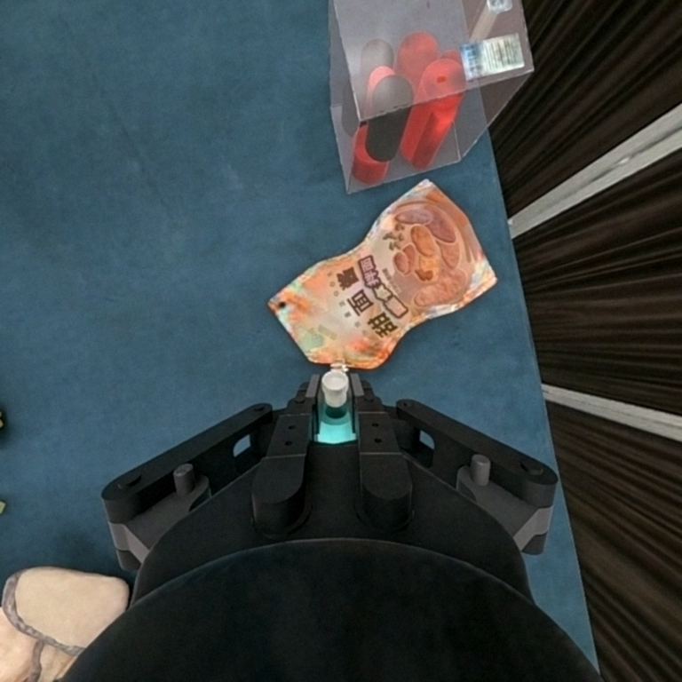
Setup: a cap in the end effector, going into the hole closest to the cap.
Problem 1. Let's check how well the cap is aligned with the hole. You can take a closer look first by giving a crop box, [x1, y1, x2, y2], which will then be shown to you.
[290, 340, 390, 440]
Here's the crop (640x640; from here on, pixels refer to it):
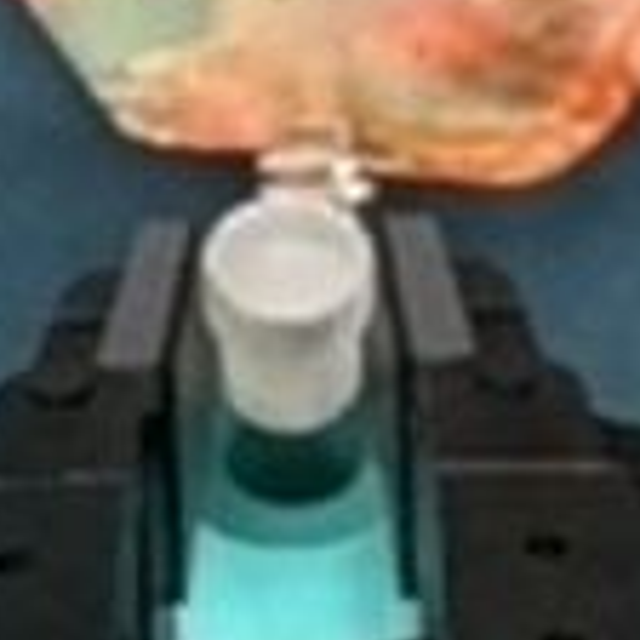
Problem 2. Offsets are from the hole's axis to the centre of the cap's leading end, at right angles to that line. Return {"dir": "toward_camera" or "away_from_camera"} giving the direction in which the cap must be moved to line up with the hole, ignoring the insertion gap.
{"dir": "toward_camera"}
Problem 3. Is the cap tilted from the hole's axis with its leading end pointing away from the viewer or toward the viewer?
away
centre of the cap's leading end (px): (291, 376)
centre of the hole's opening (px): (294, 456)
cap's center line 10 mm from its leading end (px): (289, 316)
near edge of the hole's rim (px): (295, 507)
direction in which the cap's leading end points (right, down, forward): [0.01, 0.78, 0.62]
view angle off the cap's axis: 38°
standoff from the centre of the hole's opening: 8.3 mm
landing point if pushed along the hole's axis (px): (293, 436)
